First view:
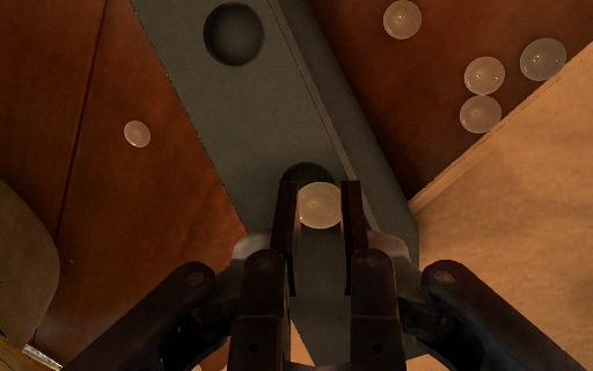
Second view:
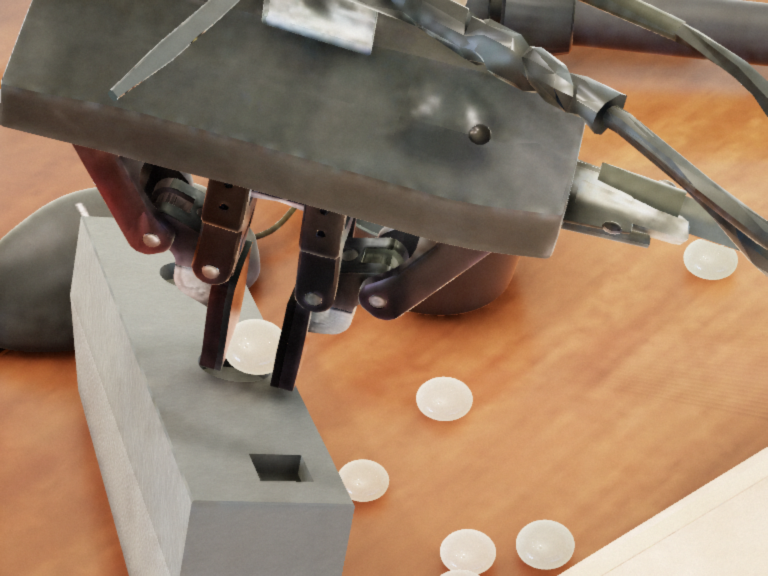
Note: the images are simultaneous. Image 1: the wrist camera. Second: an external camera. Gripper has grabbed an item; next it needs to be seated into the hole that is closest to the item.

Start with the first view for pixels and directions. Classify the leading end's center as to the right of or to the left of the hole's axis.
Right
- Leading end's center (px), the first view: (320, 199)
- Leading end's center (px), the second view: (254, 356)
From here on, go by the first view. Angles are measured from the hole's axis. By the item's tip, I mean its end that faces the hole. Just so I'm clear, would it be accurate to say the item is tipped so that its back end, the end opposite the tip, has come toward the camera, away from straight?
No
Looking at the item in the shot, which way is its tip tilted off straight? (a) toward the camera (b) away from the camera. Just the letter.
a
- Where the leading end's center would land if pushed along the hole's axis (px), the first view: (321, 195)
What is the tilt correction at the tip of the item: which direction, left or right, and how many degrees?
Right, 9°
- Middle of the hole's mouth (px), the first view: (306, 190)
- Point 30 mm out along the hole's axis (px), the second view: (249, 275)
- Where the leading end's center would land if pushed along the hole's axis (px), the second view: (251, 372)
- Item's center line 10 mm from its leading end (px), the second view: (258, 333)
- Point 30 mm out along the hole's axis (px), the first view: (297, 214)
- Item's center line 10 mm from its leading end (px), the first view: (319, 216)
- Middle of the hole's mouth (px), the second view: (234, 365)
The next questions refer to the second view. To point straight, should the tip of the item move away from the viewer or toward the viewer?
toward
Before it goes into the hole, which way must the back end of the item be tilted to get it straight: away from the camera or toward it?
The back end must be tilted 21° away from the camera.
